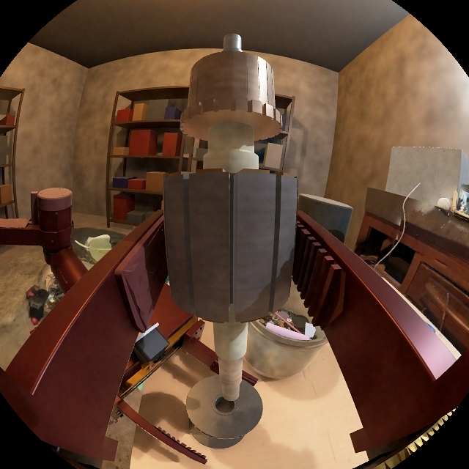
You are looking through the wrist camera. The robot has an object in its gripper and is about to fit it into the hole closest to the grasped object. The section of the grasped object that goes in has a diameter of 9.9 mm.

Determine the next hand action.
Swing the object's upper end 8.9° right and 5.3° to the near side, pivoting on its lower end. Shift the object 2 mm left and 2 mm to the far side. Then guide it straight in.
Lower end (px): (230, 395)
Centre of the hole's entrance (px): (225, 404)
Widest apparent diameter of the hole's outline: 19 px
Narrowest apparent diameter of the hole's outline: 16 px
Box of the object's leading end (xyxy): [222, 389, 239, 401]
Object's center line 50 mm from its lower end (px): (230, 342)
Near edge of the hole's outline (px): (222, 412)
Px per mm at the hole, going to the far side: 1.2
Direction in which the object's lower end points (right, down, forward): [-0.01, 0.98, 0.21]
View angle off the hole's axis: 21.1°
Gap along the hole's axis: 24 mm
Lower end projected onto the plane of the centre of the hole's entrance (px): (226, 406)
